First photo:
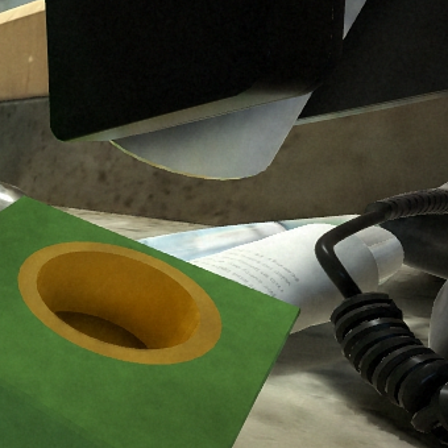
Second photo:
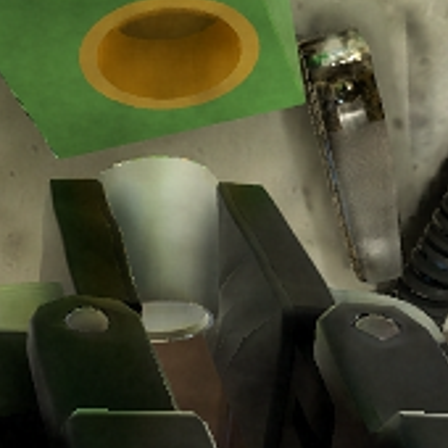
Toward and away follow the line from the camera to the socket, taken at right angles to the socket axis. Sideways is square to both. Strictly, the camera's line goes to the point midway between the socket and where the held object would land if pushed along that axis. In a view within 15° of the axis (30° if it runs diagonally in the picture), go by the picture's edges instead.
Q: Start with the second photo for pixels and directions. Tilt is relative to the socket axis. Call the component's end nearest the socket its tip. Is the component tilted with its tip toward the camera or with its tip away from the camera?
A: It's tilted 4° with its tip toward the camera.

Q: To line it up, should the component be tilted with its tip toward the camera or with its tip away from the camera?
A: Tilt it 4° with its tip away from the camera.

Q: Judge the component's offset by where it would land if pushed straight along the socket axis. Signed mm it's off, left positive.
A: 3.4 mm

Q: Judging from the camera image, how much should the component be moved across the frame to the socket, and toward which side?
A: 3.4 mm toward the right
